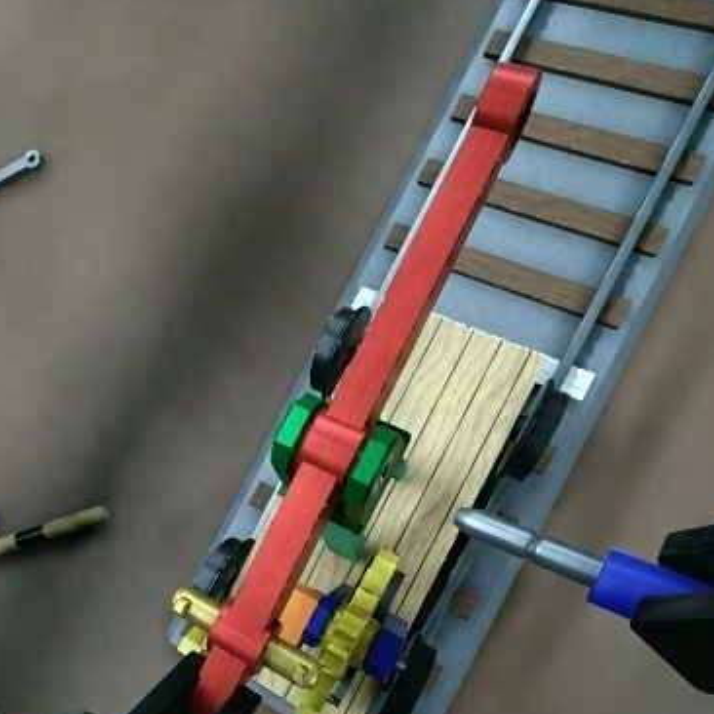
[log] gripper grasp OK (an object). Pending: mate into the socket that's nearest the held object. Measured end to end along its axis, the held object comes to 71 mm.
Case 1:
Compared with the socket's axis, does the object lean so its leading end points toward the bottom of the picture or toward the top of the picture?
Down

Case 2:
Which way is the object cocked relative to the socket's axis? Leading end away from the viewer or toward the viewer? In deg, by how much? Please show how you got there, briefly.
If it were straight, the object would be seen about 92° from end-on
It's seen about 79° from end-on
Its tail end leans 92 - 79 = 13° toward the viewer, so its leading end points away from the viewer
So: 13 deg away

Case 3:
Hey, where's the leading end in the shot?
[457, 515]

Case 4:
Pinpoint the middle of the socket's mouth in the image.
[382, 474]

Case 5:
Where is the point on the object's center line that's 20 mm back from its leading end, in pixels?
[543, 550]

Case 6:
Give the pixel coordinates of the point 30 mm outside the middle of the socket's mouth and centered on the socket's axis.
[500, 529]

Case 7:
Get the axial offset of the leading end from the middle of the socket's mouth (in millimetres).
20.2

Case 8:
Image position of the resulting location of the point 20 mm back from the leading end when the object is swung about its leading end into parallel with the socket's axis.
[539, 554]

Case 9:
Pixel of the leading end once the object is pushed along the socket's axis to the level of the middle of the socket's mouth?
[380, 479]
